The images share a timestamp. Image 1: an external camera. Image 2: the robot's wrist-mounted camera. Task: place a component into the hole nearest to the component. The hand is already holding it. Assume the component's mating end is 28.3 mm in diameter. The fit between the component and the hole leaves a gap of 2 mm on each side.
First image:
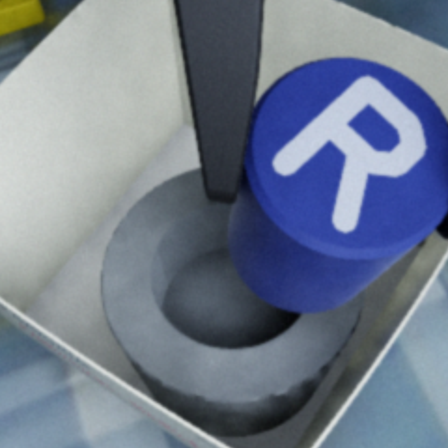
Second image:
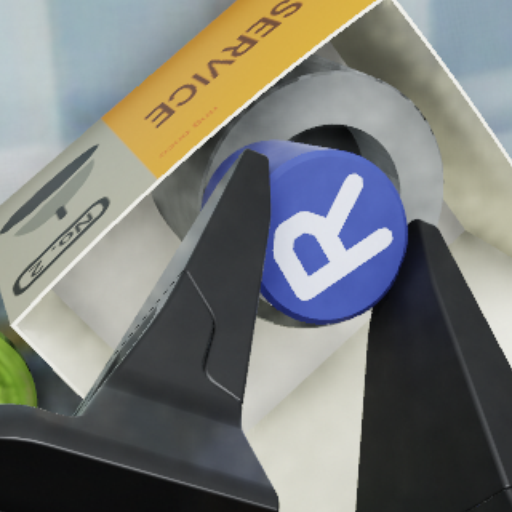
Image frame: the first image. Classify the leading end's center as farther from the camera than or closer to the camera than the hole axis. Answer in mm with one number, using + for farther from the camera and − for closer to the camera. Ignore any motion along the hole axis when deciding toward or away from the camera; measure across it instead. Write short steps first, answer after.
The first image: leading end at [302, 241], hole at [231, 272]
The second image: leading end at [272, 215], hole at [327, 204]
Let g be the gap along the axis, d the offset away from the first image's camera, and s the offset to the right in the first image
s ≈ 12.7 mm
In the first image it looks 5.3 mm out along the axis: 0.48 g + 0.87 d - 0.12 s = 5.3
In the second image it looks 7.5 mm across the axis (down is positive): 0.98 d + 0.22 s = 7.5
Solving: g = 5.5 mm, d = 4.8 mm
Answer: 4.8

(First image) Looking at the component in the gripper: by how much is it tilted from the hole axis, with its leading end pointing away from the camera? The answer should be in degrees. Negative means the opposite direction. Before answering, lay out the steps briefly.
If it were straight, the component would be seen about 33° from end-on
It's seen about 26° from end-on
Its tail end leans 33 - 26 = 7° closer to the camera, so its leading end points farther from the camera
Answer: 7

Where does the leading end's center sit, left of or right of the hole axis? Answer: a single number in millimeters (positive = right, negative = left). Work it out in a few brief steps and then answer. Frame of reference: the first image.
Leading end at [302, 241], hole at [231, 272]
Gap along the axis ≈ 5.6 mm
Pushed straight in, it lands at [298, 257]
Its miss has a component of 64.5 px right
Scale that way ≈ 5.08 px/mm
Offset = 64.5 / 5.08 = 12.7 mm
Answer: 12.7

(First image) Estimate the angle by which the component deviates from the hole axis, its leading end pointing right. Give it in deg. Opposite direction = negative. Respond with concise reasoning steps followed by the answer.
Leading end at [302, 241]
20 mm back along its center line: [335, 185]
If it were straight, that would be at [320, 167]
The difference has a component of 16.0 px right
At about 6.95 px/mm, that's 16.0 / 6.95 = 2.3 mm
Its tail end leans asin(2.3 / 20) = 7° that way, so its leading end points left
Answer: -7
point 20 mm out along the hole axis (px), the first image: [230, 210]
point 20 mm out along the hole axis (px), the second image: [372, 237]
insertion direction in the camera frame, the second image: [-0.37, -0.27, 0.89]
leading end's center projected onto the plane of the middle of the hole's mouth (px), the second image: [262, 206]

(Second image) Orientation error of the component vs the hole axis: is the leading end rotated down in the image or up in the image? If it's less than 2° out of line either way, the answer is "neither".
down

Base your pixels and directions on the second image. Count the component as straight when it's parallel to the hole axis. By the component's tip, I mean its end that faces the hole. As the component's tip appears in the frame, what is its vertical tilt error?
Tip tilted down
